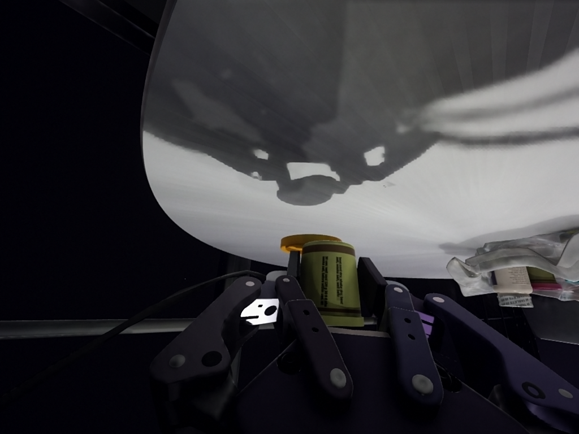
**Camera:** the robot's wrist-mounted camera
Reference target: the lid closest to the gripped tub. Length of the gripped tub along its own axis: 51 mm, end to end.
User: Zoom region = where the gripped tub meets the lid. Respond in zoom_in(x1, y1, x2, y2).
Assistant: zoom_in(240, 180, 410, 350)
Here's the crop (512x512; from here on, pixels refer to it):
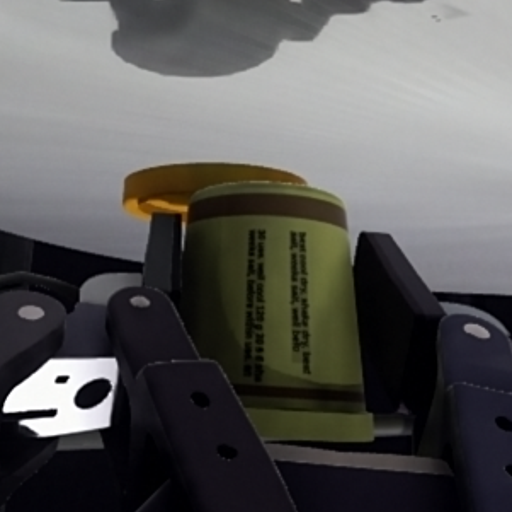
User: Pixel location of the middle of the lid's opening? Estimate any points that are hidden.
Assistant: (214, 212)
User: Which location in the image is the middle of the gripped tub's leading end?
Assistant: (265, 200)
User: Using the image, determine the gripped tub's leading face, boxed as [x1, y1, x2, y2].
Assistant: [189, 179, 345, 217]
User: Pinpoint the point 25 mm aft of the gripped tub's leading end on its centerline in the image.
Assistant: (265, 306)
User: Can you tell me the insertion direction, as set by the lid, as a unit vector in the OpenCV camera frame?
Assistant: [0.05, -0.94, 0.33]
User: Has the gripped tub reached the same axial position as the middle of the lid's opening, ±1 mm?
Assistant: yes
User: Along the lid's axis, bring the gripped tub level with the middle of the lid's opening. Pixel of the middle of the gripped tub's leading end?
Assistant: (265, 197)
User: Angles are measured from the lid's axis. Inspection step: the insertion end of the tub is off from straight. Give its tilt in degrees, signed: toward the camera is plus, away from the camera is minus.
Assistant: -2°
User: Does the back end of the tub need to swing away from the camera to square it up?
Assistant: Yes
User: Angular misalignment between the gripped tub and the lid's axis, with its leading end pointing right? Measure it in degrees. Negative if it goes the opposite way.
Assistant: 0
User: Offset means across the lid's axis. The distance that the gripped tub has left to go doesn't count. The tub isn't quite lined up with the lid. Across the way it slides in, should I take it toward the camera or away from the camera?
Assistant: away
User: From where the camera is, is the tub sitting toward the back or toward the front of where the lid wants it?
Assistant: front
